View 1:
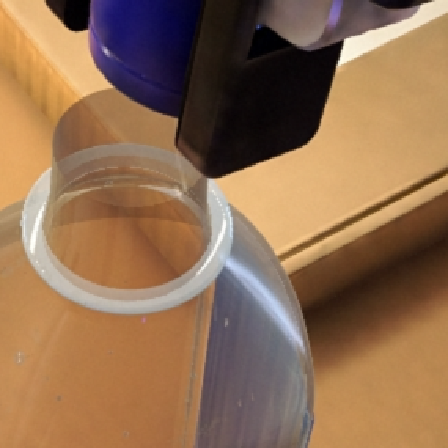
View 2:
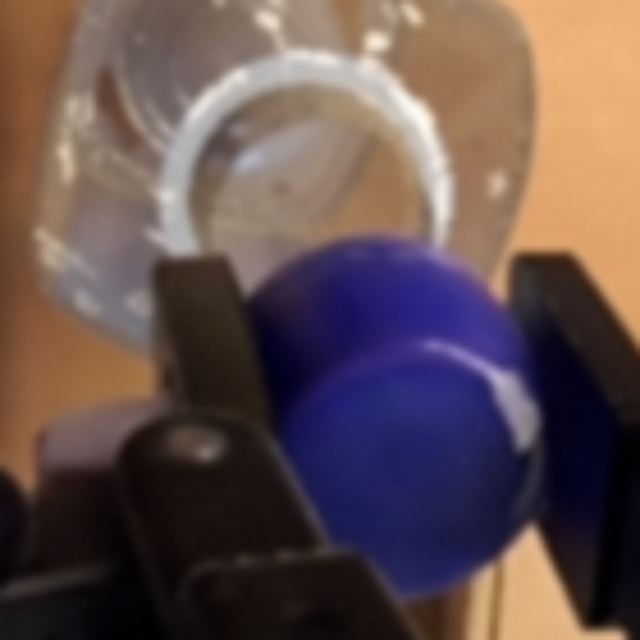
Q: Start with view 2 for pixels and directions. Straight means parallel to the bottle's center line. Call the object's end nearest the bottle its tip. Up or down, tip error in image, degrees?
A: Up 13.3°
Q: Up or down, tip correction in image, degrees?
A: Down 13.3°
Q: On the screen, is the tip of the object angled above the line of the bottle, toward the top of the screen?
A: Yes
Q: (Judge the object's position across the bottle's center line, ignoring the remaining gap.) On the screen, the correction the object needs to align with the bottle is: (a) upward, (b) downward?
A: (a) upward
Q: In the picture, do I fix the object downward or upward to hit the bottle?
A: Fix it upward in the picture.
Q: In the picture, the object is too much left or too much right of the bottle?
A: Too much right
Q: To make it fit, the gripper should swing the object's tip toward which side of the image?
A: Right
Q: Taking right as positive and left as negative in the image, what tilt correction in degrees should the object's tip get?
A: 4.4°
